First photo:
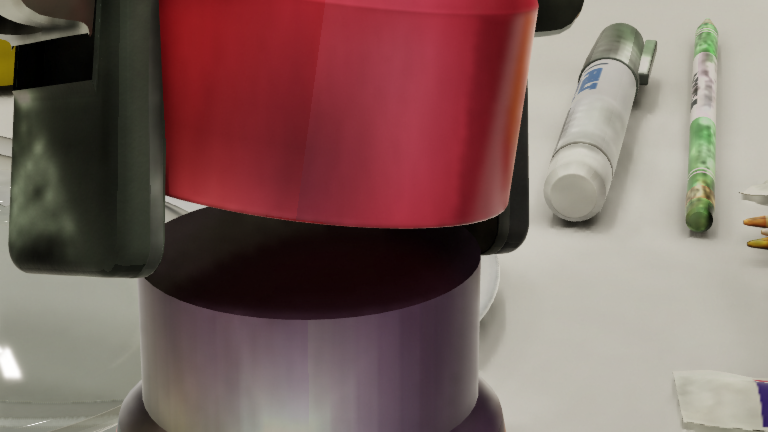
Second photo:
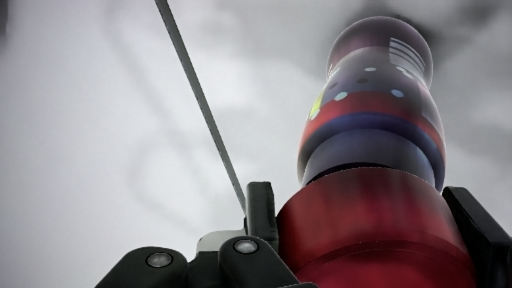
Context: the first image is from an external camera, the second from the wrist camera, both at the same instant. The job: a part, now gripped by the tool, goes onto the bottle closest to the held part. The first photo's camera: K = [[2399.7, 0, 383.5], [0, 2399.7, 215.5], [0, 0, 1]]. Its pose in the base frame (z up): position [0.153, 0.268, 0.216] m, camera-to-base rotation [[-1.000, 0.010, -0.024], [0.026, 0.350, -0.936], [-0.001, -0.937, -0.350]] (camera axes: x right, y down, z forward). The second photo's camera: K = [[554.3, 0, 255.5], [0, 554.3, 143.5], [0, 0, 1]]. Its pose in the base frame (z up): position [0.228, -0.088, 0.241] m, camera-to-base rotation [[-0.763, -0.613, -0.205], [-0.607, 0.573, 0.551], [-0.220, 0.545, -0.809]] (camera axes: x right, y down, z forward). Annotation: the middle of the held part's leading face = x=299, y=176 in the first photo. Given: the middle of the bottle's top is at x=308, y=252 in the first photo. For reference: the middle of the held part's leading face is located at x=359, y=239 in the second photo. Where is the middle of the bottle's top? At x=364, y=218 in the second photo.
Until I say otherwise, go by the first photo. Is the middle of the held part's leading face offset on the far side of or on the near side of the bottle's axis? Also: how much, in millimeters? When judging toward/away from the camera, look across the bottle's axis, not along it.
0.1 mm to the far side

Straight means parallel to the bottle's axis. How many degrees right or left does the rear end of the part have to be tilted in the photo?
8° left.

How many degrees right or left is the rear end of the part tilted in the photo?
8° right.

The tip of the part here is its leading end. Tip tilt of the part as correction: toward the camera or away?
As correction, the tip should be tilted 8° away from the camera.

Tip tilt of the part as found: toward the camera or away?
As found, the tip is tilted 8° toward the camera.
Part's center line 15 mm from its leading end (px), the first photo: x=315, y=52
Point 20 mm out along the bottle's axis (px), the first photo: x=306, y=94
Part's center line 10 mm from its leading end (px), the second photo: x=364, y=264
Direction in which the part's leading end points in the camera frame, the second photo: [0.02, -0.54, 0.84]
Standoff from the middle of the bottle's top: 9.8 mm
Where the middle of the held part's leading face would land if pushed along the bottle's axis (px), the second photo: x=362, y=216
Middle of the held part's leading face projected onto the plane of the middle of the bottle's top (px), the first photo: x=300, y=252

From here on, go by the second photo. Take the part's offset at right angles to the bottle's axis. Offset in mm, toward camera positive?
0.7 mm

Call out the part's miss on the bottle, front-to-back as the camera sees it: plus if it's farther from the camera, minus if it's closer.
-0.7 mm
